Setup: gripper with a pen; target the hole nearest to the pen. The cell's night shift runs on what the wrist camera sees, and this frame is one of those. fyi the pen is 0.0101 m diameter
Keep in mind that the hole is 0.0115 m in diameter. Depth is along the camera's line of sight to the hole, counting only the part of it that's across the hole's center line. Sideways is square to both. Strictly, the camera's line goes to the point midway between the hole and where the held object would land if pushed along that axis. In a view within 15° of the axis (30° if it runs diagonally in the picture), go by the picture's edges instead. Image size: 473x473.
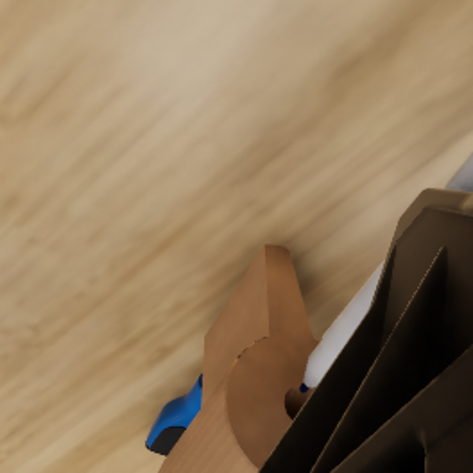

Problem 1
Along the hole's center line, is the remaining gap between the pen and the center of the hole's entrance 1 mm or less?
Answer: Yes
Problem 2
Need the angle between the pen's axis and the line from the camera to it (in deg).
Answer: 37°
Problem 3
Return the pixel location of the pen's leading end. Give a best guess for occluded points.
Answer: x=302, y=390
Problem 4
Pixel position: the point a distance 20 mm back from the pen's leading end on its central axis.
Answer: x=335, y=351
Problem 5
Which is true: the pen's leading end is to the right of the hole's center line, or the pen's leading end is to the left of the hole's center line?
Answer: Left
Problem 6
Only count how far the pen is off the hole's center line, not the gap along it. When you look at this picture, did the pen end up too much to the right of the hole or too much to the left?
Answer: left
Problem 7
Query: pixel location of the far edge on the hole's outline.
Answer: x=315, y=391
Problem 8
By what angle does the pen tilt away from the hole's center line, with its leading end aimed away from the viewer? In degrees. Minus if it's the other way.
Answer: 4
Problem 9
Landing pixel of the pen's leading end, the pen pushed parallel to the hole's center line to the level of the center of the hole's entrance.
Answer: x=301, y=391
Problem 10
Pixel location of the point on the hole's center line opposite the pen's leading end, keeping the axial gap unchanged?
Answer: x=304, y=403
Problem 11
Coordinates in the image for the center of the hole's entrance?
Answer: x=303, y=405
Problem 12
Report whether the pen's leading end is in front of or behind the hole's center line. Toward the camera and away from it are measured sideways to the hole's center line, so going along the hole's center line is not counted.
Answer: Behind
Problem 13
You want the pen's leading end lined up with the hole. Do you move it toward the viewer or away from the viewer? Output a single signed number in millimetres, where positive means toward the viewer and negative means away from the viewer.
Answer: 2.6
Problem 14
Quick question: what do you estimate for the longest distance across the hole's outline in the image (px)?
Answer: 44 px
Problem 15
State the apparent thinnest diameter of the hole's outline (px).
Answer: 36 px
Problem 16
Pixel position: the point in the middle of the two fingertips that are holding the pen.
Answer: x=437, y=213
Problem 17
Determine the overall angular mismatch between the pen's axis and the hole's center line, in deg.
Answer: 4°
